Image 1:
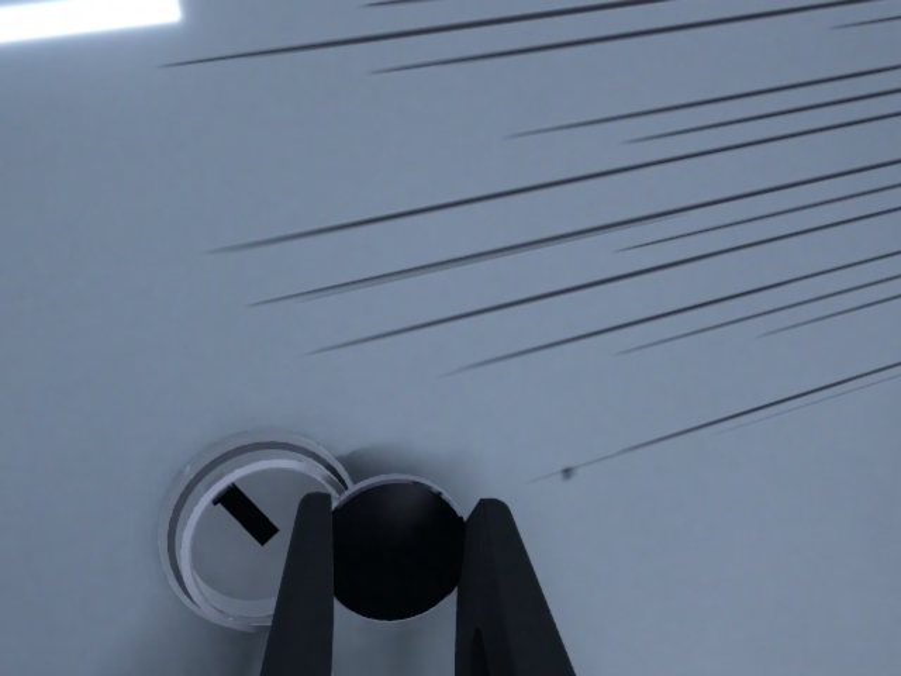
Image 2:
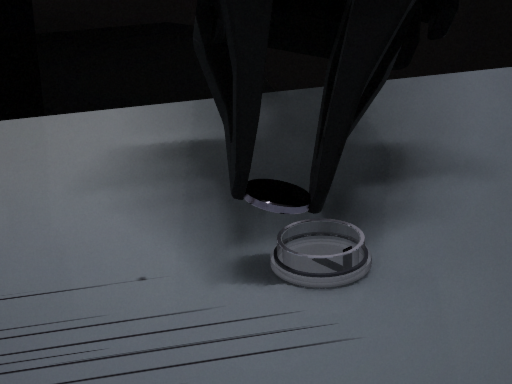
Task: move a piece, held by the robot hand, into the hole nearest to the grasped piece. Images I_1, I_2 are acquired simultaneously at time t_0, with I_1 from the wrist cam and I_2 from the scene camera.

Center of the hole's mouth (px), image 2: [320, 237]
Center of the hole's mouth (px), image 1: [273, 546]
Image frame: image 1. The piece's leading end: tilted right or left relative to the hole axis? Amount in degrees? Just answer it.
Right, 12°
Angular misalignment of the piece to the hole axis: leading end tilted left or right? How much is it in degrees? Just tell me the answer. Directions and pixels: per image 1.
Right, 12°
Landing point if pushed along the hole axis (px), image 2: [276, 245]
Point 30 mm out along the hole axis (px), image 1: [329, 639]
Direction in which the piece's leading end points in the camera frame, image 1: [-0.17, -0.21, 0.96]
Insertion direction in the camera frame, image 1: [-0.38, -0.16, 0.91]
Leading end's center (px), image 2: [275, 202]
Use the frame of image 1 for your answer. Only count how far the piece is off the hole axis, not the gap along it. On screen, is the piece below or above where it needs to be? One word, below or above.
above
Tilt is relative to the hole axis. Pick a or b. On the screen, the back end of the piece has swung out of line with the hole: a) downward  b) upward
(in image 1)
a
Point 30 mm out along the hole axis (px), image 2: [320, 140]
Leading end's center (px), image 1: [391, 542]
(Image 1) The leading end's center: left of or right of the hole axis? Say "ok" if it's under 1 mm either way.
Right
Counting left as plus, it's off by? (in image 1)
-13 mm
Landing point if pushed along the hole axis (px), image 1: [361, 510]
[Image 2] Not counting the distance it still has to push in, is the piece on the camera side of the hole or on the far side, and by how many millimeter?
On the camera side, 5 mm.
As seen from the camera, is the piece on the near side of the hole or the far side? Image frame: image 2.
near
